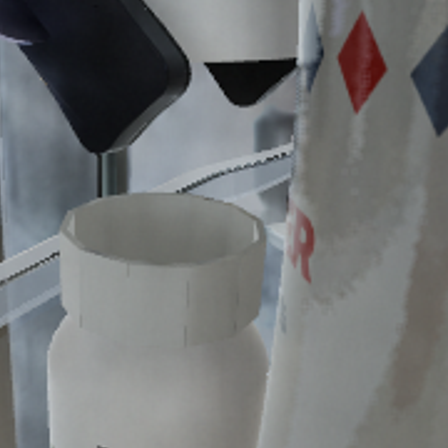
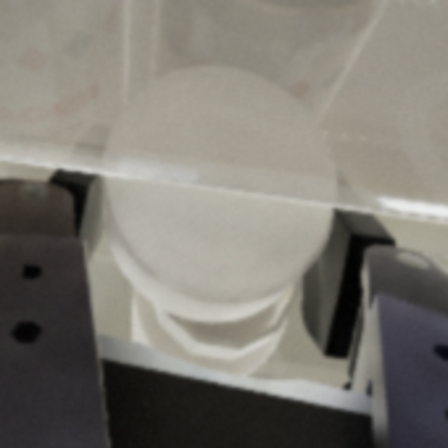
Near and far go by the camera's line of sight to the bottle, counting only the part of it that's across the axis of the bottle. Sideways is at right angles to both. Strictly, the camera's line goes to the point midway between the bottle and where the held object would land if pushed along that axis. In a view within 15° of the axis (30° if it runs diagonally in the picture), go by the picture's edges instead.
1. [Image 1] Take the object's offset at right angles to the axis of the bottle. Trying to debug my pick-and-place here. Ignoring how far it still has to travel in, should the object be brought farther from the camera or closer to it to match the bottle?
Closer
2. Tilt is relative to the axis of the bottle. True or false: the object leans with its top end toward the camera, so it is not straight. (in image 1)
False
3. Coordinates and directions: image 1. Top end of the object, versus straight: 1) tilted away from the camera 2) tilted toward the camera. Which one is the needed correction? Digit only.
2
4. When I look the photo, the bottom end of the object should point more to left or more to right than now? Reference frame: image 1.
left
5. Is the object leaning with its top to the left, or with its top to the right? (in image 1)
Top to the left
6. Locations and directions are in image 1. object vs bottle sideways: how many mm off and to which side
5.5 mm, right
